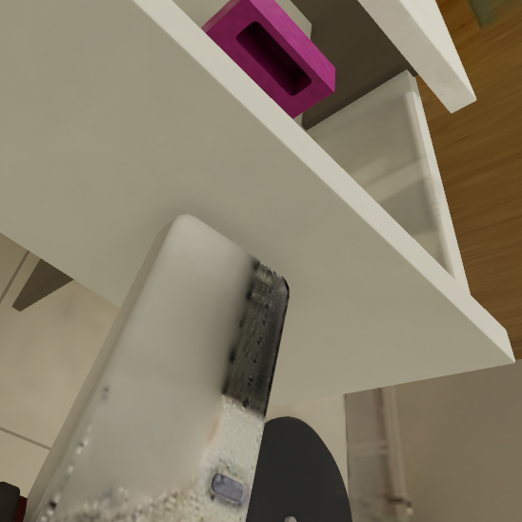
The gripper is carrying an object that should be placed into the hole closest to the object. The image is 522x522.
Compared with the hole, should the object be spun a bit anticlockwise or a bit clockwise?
clockwise

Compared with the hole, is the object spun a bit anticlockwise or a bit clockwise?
anticlockwise

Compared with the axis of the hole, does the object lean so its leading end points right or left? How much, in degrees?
Right, 4 degrees

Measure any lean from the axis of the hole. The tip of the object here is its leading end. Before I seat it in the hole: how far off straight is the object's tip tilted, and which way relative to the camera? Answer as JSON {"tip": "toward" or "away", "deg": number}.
{"tip": "toward", "deg": 5}

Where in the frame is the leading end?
(228, 250)

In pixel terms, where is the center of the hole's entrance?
(274, 60)

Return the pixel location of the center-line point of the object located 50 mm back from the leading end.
(184, 382)

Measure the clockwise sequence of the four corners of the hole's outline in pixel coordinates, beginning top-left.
(233, 37), (255, 19), (314, 82), (291, 97)

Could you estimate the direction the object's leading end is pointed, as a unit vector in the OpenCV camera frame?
[0.29, -0.68, 0.67]

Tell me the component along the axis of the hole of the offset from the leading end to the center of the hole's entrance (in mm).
155.8 mm

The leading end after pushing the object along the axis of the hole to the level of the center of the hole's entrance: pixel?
(275, 59)

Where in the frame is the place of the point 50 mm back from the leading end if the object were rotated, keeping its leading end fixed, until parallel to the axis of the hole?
(196, 380)

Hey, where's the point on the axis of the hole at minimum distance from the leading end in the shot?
(227, 251)
